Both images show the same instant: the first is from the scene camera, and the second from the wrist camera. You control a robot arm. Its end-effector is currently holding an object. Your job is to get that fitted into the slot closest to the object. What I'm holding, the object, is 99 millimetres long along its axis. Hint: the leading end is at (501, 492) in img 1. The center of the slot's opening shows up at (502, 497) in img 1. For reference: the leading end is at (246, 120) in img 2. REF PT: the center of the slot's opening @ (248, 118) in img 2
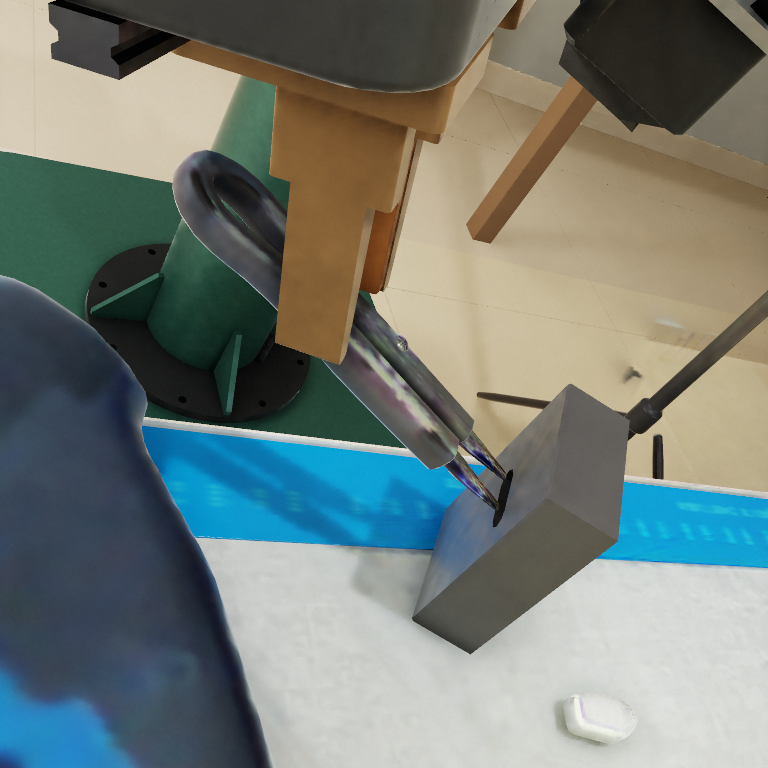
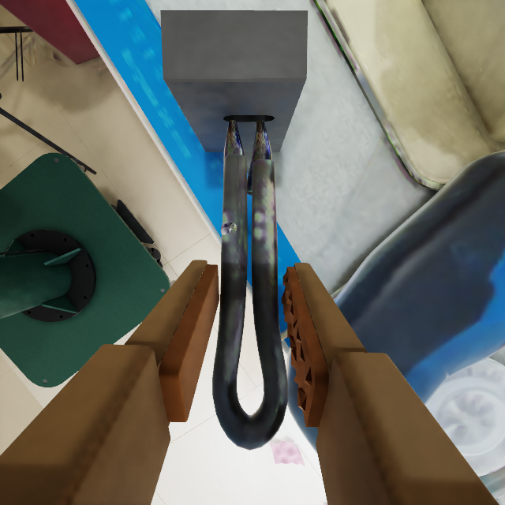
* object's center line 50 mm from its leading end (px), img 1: (356, 337)
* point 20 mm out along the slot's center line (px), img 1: (429, 452)
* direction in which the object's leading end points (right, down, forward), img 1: [0.65, 0.69, 0.31]
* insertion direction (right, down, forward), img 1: [0.85, 0.52, 0.10]
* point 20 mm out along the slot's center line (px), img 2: (249, 176)
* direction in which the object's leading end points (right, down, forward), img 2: [-0.01, -0.97, 0.23]
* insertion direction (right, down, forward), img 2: [0.00, -1.00, -0.09]
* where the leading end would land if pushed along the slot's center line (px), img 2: (246, 118)
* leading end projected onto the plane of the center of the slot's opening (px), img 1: (504, 494)
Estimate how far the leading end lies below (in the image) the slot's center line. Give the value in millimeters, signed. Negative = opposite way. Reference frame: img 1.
-0.9
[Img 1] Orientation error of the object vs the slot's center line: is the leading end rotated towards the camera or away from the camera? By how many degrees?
away, 13°
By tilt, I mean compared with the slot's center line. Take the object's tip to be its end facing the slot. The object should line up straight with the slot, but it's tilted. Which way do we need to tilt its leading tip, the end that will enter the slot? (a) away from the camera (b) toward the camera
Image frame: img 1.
b
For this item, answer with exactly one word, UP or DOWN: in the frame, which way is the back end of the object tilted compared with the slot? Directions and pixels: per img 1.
UP
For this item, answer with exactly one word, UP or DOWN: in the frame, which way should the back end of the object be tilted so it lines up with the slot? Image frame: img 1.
DOWN
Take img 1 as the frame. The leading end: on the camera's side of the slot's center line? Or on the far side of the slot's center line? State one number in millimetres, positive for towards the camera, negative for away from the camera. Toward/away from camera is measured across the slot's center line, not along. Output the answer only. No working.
-0.3
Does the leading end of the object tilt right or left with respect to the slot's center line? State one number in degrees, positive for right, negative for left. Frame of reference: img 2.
0
